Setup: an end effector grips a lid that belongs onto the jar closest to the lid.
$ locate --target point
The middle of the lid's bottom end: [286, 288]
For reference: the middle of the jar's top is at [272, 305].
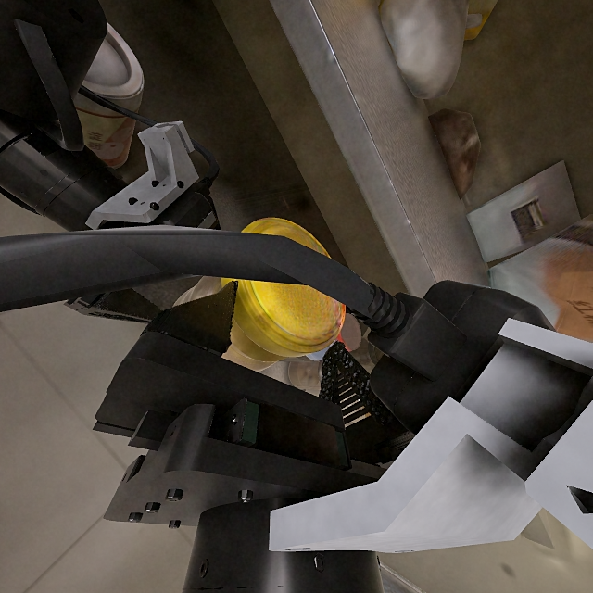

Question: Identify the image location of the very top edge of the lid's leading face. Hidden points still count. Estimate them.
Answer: [258, 227]
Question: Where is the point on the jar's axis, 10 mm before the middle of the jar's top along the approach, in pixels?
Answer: [278, 302]
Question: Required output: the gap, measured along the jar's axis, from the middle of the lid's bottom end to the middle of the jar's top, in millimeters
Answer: 35.0 mm
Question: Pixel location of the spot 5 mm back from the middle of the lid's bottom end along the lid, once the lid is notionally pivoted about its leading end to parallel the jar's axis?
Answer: [290, 286]
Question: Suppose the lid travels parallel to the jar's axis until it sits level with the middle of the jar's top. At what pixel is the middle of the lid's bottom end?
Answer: [264, 297]
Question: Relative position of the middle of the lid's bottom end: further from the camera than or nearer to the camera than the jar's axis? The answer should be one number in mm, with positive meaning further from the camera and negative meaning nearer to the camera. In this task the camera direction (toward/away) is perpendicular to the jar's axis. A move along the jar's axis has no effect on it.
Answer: -5.4
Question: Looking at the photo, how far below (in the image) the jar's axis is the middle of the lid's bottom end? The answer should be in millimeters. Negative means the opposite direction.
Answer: -9.9
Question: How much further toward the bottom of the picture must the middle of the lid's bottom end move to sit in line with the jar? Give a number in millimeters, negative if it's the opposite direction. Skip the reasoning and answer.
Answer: +9.9
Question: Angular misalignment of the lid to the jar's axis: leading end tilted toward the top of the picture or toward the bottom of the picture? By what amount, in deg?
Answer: Down, 4.7°
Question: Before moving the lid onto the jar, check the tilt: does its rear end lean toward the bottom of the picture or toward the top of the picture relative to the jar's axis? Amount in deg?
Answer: Up, 4.7°
